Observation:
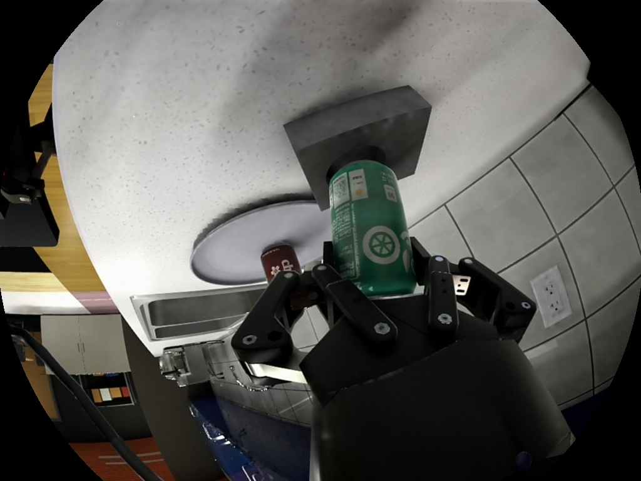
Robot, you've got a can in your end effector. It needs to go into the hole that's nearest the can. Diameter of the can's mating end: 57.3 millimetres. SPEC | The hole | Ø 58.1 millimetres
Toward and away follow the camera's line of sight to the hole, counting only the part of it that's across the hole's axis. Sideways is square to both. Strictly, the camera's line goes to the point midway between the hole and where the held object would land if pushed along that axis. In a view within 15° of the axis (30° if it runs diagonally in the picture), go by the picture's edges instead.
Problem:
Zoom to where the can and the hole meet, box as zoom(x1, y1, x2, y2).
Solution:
zoom(300, 110, 520, 330)
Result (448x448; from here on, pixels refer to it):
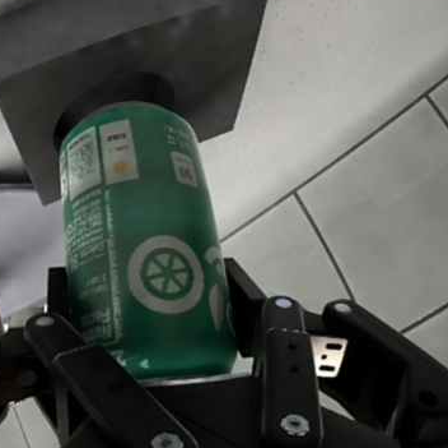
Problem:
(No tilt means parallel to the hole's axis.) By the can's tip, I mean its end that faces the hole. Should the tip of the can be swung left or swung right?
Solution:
It should be swung left.
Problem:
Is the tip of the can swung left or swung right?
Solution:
It's swung right.
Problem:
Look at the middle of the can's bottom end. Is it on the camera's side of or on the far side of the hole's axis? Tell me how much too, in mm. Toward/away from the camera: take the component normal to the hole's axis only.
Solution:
0.0 mm
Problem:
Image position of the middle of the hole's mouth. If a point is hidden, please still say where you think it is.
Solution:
(115, 121)
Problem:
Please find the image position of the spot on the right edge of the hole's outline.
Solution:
(173, 89)
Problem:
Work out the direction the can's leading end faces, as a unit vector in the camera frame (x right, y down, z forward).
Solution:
[-0.03, -0.93, 0.37]
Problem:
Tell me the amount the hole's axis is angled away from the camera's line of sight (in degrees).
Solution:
56.7°
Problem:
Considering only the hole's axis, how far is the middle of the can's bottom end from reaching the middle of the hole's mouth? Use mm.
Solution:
9.5 mm
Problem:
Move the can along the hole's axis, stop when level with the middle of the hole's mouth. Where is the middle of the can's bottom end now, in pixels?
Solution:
(116, 120)
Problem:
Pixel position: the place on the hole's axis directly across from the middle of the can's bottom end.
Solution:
(125, 137)
